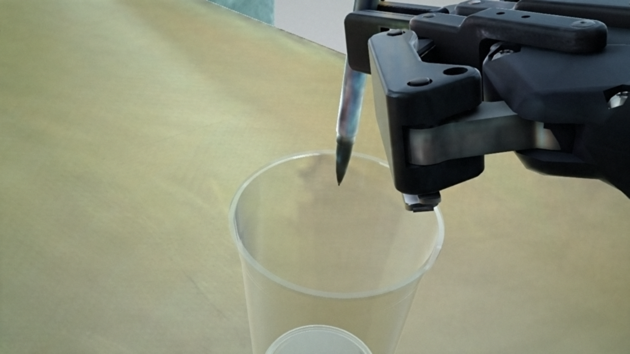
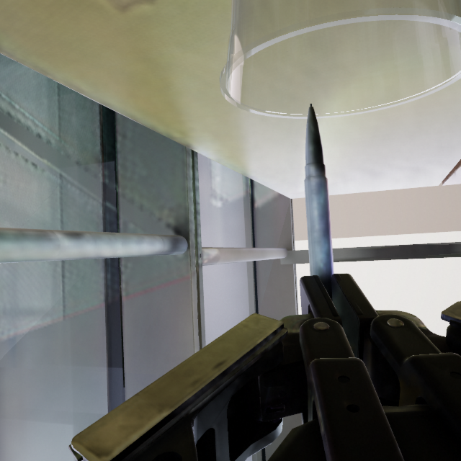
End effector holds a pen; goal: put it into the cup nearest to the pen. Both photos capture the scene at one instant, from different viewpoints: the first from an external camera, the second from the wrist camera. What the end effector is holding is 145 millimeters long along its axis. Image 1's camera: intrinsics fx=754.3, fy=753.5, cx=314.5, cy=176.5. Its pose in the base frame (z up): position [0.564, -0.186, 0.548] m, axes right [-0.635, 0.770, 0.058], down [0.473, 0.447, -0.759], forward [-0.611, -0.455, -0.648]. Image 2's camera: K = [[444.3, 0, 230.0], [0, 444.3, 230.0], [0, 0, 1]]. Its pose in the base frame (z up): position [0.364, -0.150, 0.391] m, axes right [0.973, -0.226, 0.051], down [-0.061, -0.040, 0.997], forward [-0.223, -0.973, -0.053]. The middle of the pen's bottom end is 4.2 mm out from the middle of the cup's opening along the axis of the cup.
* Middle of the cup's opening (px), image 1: (336, 216)
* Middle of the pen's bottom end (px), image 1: (338, 185)
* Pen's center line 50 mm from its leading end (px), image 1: (353, 91)
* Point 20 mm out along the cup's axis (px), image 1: (340, 180)
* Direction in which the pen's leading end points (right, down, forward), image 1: [-0.09, 0.74, 0.67]
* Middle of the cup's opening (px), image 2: (342, 80)
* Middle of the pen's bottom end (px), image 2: (310, 103)
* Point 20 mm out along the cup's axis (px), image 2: (346, 134)
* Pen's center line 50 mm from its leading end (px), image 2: (318, 229)
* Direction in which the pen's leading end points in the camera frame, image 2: [-0.04, -0.99, 0.10]
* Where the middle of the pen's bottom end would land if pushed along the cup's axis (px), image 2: (310, 93)
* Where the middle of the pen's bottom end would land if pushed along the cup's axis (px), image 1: (338, 192)
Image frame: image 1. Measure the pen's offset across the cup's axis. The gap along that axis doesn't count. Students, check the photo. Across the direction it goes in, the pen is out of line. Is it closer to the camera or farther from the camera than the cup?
Farther
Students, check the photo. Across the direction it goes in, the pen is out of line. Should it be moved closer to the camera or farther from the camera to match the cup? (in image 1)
Closer
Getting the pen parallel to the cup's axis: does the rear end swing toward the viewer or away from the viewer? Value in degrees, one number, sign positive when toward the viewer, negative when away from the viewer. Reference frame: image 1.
-2
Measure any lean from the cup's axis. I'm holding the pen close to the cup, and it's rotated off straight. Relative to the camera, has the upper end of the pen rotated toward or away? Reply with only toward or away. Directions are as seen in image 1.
toward
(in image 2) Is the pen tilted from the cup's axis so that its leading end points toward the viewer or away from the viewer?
Away
